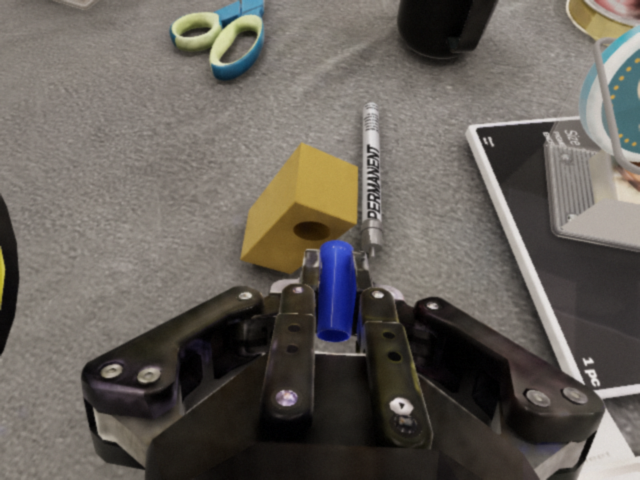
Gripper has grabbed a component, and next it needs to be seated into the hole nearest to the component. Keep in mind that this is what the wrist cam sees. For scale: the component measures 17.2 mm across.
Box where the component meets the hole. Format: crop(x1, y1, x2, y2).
crop(230, 190, 450, 410)
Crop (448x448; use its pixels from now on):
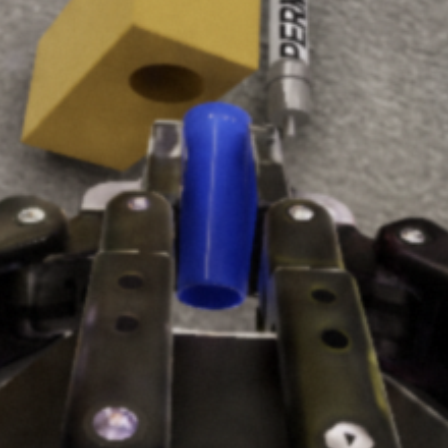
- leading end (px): x=217, y=120
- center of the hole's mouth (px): x=167, y=84
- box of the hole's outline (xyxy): [128, 63, 205, 103]
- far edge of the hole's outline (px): x=167, y=103
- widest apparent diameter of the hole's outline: 77 px
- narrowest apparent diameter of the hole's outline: 39 px
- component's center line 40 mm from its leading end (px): x=211, y=273
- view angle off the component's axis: 56°
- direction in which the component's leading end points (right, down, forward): [0.06, -0.81, 0.58]
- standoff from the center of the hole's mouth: 10 mm
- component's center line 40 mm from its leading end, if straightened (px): x=209, y=280
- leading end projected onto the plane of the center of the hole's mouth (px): x=218, y=86
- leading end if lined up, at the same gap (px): x=164, y=118
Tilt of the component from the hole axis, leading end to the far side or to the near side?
far side
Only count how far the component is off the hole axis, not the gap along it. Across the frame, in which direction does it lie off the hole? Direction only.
right
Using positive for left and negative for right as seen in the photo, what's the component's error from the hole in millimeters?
-13 mm
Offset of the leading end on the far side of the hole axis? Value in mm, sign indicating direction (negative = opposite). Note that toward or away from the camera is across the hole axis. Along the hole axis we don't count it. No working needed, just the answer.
0
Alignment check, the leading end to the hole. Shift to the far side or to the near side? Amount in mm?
0 mm
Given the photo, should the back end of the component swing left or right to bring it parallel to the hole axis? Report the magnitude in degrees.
0°
